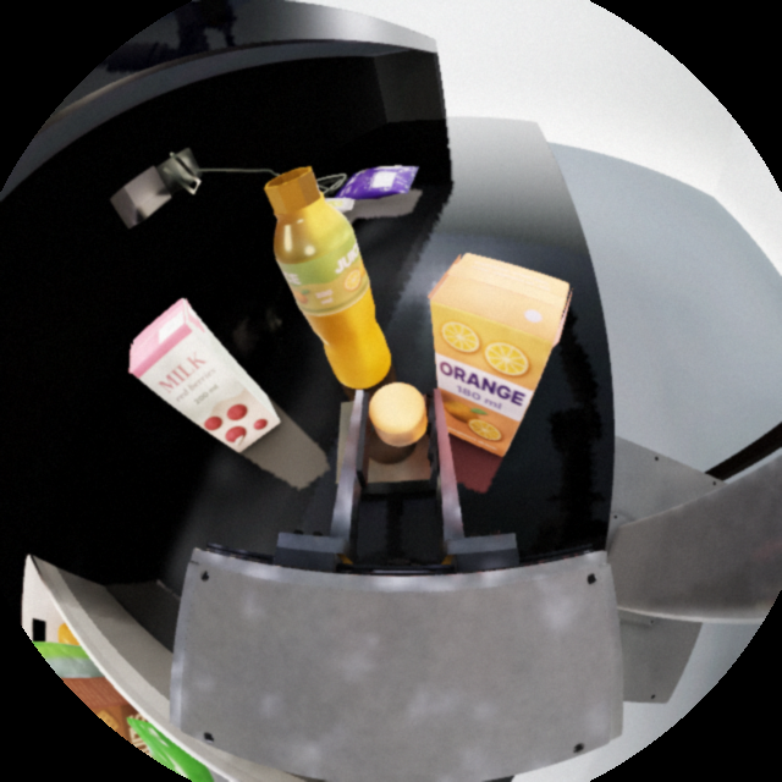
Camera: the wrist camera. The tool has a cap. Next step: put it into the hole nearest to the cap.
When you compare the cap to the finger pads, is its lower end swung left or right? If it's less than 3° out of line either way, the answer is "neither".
right
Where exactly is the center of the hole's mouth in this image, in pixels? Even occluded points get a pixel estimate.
(389, 438)
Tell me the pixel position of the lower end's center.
(400, 420)
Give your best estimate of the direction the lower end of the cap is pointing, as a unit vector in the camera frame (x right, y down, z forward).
[0.16, 0.47, 0.87]
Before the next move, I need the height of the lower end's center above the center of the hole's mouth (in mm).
12.5
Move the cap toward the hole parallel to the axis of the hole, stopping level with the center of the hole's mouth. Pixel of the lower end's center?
(403, 429)
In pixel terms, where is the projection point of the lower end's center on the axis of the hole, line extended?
(386, 429)
